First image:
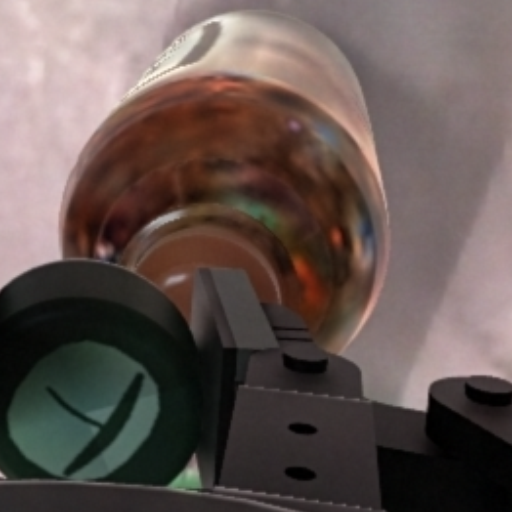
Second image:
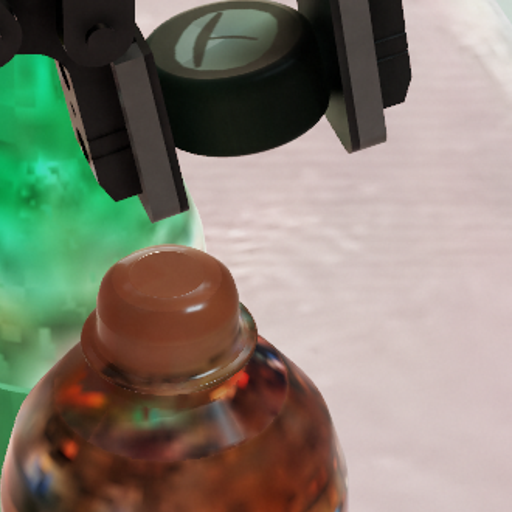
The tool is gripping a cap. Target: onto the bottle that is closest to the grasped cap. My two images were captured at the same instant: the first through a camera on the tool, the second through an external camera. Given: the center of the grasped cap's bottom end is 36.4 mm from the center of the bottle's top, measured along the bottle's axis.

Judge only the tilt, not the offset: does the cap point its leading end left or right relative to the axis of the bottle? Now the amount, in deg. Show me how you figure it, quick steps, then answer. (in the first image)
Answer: Leading end at (85, 354)
10 mm back along its center line: (83, 390)
If it were straight, that would be at (72, 382)
The difference has a component of 12.7 px right
At about 7.68 px/mm, that's 12.7 / 7.68 = 1.7 mm
Its tail end leans asin(1.7 / 10) = 10° that way, so its leading end points left
So: left, 10°

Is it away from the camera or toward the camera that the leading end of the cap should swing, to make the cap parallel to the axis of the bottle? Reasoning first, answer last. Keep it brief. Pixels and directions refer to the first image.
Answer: If it were straight, the cap would be seen about 23° from end-on
It's seen about 27° from end-on
Its tail end leans 27 - 23 = 4° away from the camera, so its leading end points toward the camera
So: away

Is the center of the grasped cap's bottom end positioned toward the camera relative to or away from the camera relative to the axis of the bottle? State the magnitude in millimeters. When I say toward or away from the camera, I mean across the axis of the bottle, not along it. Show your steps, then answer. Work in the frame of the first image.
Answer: The first image: leading end at (85, 354), bottle at (198, 322)
The second image: leading end at (244, 114), bottle at (166, 274)
Let g be the gap along the axis, d the offset away from the first image's camera, and s the offset to the right in the first image
s ≈ -14.5 mm
In the first image it looks 8.2 mm out along the axis: 0.34 g + 0.93 d + 0.09 s = 8.2
In the second image it looks 27.1 mm out along the axis: 0.79 g + 0.61 d - 0.02 s = 27.1
Solving: g = 36.3 mm, d = -3.0 mm
So: toward, 3.0 mm
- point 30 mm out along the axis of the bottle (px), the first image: (181, 393)
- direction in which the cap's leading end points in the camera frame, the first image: [0.04, -0.24, 0.97]
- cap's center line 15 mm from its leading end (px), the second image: (227, 41)
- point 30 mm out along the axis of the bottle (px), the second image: (160, 139)
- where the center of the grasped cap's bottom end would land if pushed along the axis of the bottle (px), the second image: (247, 280)
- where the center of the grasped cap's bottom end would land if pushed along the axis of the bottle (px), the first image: (121, 275)

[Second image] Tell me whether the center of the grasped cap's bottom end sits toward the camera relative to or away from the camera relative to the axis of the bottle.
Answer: toward
